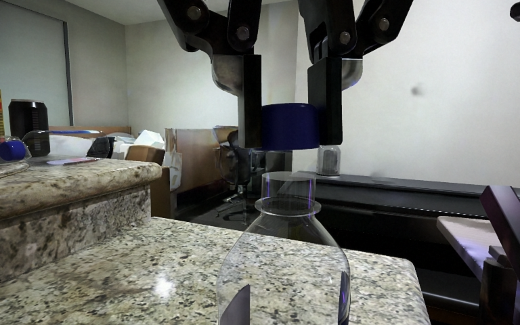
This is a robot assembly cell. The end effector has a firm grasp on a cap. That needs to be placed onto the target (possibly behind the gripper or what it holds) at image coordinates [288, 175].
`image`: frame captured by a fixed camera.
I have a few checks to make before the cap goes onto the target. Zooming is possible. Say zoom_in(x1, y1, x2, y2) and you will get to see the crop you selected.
zoom_in(250, 100, 370, 220)
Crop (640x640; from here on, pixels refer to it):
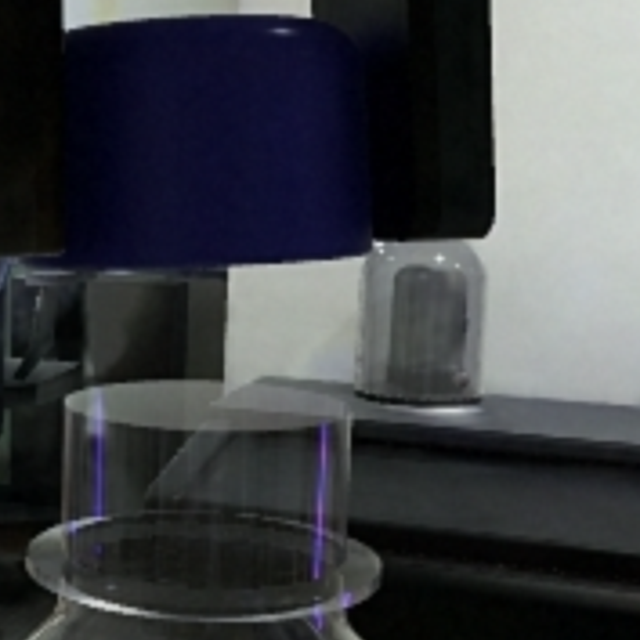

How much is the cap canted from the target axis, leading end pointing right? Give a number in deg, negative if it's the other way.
4

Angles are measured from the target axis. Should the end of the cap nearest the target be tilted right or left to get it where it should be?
left

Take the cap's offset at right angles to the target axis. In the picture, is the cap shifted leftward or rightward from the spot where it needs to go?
It's shifted leftward.

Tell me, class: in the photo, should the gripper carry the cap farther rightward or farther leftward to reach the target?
It should carry it farther rightward.

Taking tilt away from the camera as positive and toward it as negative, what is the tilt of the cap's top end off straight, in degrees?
+2°

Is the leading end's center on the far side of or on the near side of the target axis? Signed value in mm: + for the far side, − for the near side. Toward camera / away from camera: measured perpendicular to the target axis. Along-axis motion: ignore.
1

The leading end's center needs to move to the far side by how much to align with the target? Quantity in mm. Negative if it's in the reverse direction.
-1
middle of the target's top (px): [206, 402]
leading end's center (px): [193, 260]
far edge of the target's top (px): [206, 380]
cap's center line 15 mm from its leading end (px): [187, 89]
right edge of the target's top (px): [353, 408]
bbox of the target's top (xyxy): [62, 379, 352, 430]
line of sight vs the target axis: 80 degrees
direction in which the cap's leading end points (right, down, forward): [0.04, 1.00, 0.08]
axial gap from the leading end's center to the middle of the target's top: 13 mm
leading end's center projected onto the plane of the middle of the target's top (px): [188, 400]
